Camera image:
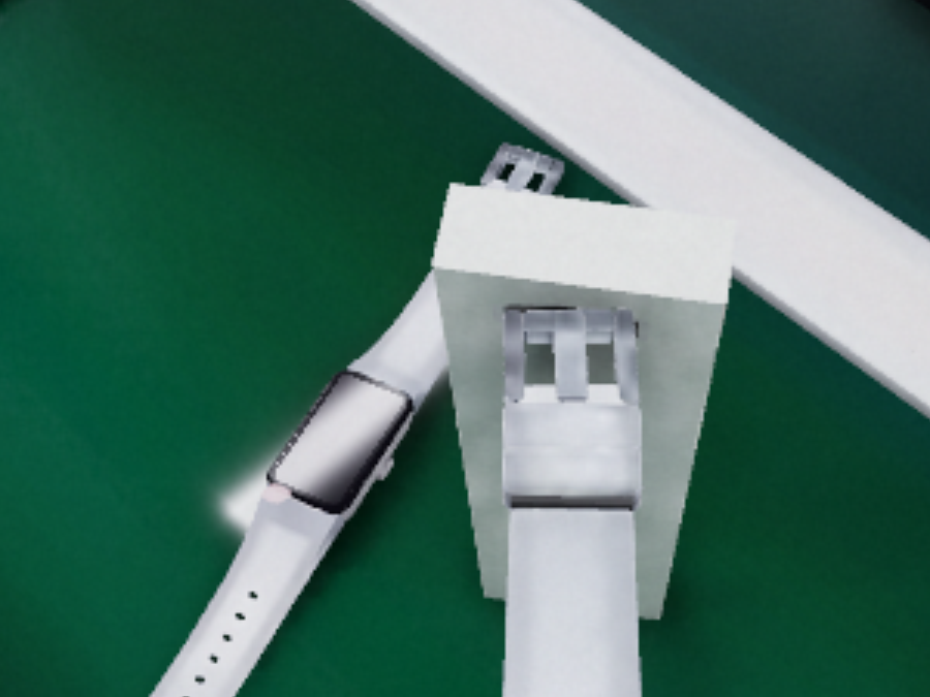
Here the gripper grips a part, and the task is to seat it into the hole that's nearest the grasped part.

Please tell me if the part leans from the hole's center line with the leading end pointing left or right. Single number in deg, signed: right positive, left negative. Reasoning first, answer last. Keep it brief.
Leading end at (569, 310)
50 mm back along its center line: (565, 591)
If it were straight, that would be at (521, 590)
The difference has a component of 43.3 px right
At about 7.1 px/mm, that's 43.3 / 7.1 = 6.1 mm
Its rear end leans asin(6.1 / 50) = 7° that way, so its leading end points left
Answer: -7
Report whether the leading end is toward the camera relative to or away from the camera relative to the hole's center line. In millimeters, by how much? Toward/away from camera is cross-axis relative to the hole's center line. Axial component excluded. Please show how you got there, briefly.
Leading end at (569, 310), hole at (570, 318)
Gap along the axis ≈ 1.9 mm
Pushed straight in, it lands at (571, 301)
Its miss has a component of 17.1 px toward the camera
Scale that way ≈ 4.78 px/mm
Offset = 17.1 / 4.78 = 3.6 mm
Answer: 3.6 mm toward
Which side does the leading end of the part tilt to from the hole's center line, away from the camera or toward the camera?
away
